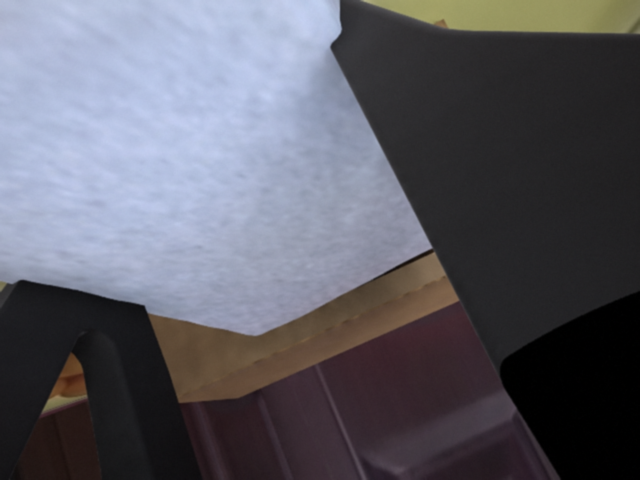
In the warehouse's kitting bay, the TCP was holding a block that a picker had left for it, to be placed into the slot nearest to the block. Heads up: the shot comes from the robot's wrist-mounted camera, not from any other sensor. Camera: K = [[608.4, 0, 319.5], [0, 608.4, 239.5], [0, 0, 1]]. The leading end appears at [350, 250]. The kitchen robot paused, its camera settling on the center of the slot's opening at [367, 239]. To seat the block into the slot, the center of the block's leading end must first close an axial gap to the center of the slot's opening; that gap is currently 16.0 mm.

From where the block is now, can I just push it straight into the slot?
Not yet. Tilt the block's back end 6° to the right and 3° toward the bottom of the picture, pivoting on its leading end. Shift the block 0.7 mm to the left and 5.5 mm toward the top of the picture. Then slide it straight in.
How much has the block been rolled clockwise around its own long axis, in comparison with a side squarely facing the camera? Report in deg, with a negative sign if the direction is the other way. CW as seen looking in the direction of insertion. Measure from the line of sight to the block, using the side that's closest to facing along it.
+35
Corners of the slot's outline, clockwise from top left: [254, 252], [459, 150], [496, 223], [279, 323]
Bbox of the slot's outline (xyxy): [254, 150, 496, 323]
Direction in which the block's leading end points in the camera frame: [0.43, 0.24, 0.87]
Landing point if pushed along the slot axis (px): [371, 263]
